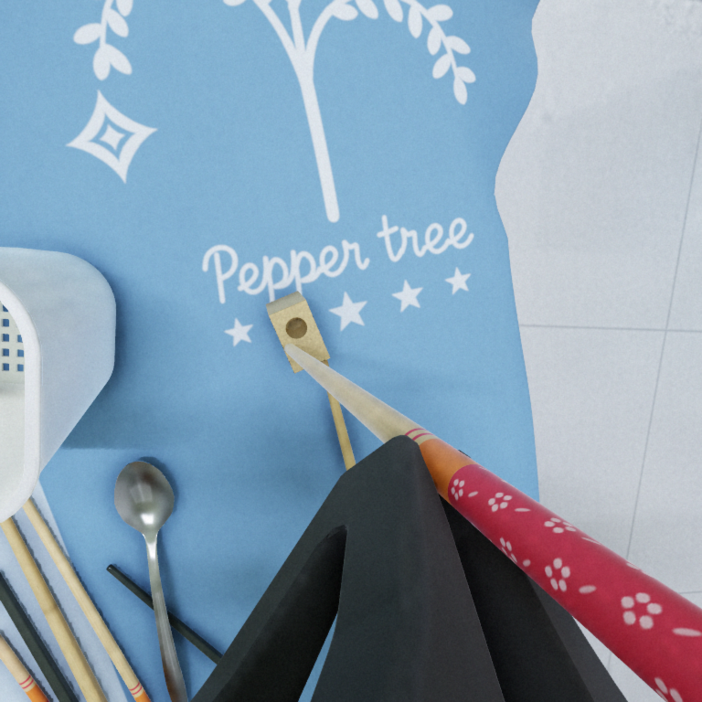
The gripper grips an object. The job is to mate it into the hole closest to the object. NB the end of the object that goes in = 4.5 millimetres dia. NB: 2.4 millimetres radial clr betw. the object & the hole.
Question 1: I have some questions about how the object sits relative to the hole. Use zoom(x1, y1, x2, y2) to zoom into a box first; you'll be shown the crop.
zoom(250, 310, 350, 410)
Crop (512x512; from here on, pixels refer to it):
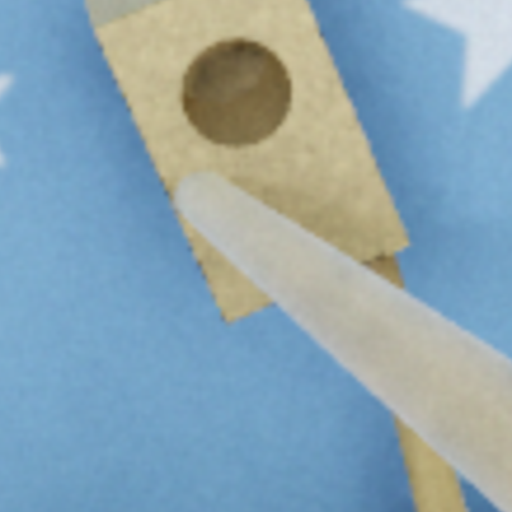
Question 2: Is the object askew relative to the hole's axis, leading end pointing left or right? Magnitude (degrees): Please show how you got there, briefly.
Leading end at (201, 196)
50 mm back along its center line: (307, 277)
If it were straight, that would be at (260, 357)
The difference has a component of 48.4 px right
At about 16.29 px/mm, that's 48.4 / 16.29 = 3.0 mm
Its rear end leans asin(3.0 / 50) = 3° that way, so its leading end points left
=> Left, 3°
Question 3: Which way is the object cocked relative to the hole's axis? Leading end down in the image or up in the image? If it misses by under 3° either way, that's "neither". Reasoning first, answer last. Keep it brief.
Leading end at (201, 196)
50 mm back along its center line: (307, 277)
If it were straight, that would be at (260, 357)
The difference has a component of 76.0 px up in the image
At about 15.68 px/mm, that's 76.0 / 15.68 = 4.8 mm
Its rear end leans asin(4.8 / 50) = 6° that way, so its leading end points down in the image
=> Down
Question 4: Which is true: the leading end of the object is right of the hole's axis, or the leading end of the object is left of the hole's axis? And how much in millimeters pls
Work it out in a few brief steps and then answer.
Leading end at (201, 196), hole at (236, 93)
Gap along the axis ≈ 12.8 mm
Pushed straight in, it lands at (189, 166)
Its miss has a component of 48.6 px left
Scale that way ≈ 12.1 px/mm
Offset = 48.6 / 12.1 = 4.0 mm
=> Left, 4.0 mm
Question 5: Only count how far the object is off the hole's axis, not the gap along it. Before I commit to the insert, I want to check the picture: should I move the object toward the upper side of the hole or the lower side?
Move it toward the upper side in the picture.
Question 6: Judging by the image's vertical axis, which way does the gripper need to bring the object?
Up
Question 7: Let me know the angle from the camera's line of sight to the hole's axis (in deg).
11°
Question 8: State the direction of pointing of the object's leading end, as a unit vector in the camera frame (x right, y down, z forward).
[-0.24, -0.11, 0.97]
